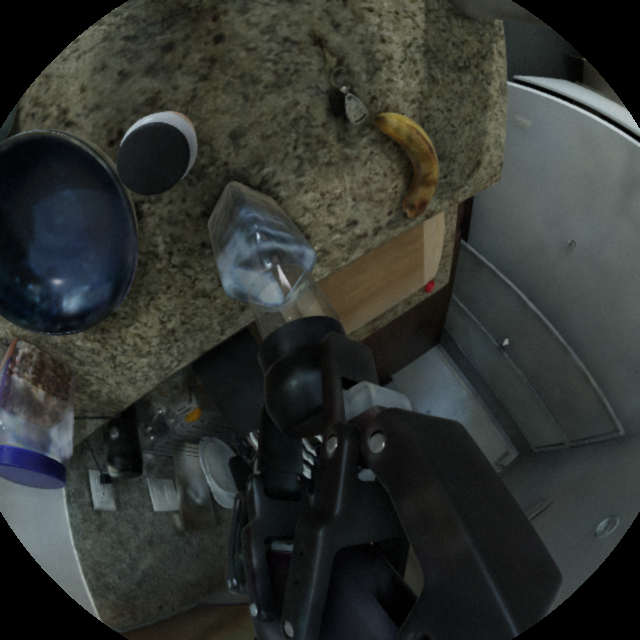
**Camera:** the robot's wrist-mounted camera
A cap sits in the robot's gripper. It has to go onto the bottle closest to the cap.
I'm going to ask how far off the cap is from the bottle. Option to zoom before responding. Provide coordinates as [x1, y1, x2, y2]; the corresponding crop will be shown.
[230, 290, 380, 440]
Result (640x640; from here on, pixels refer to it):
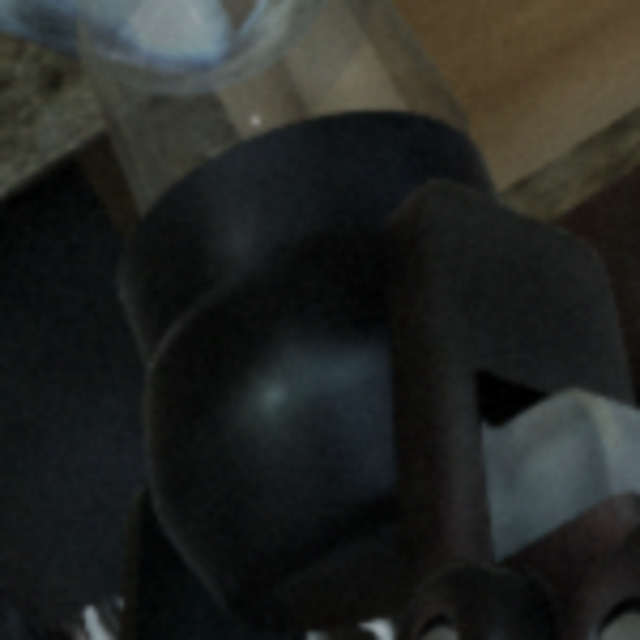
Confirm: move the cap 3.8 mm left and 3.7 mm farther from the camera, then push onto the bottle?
Not yet. That move goes the wrong way. Tilt the cap's back end 5 degrees right, pivoting on its leading end. Move the cap 3.8 mm right and 3.7 mm farther from the camera. Then push it straight on.
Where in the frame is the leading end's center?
[308, 242]
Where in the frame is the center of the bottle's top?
[323, 205]
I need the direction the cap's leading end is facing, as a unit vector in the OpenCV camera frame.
[-0.34, -0.73, 0.59]
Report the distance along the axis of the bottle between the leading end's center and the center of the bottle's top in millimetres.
6.2 mm
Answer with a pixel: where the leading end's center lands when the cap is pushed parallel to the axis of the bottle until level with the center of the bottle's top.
[289, 205]
